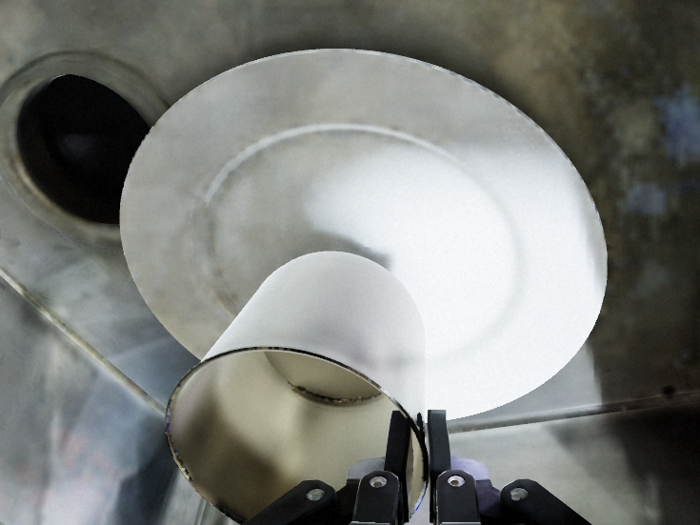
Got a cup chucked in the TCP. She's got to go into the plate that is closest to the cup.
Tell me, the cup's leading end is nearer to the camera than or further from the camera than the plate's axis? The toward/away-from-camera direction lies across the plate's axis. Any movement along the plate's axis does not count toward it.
Further
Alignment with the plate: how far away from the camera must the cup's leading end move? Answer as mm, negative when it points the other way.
-13.5
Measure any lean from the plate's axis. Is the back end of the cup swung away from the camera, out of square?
No
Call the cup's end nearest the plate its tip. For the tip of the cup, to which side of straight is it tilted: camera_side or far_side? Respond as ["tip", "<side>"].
["tip", "far_side"]
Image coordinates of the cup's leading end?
(338, 330)
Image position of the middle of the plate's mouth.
(348, 291)
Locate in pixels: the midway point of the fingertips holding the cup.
(420, 433)
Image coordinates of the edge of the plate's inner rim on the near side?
(406, 79)
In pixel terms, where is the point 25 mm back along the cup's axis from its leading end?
(330, 363)
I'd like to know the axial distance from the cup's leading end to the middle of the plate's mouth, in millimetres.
12.6
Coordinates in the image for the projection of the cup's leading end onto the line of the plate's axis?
(343, 311)
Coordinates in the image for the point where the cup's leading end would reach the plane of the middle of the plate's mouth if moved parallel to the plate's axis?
(343, 310)
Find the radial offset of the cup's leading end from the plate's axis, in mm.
13.5
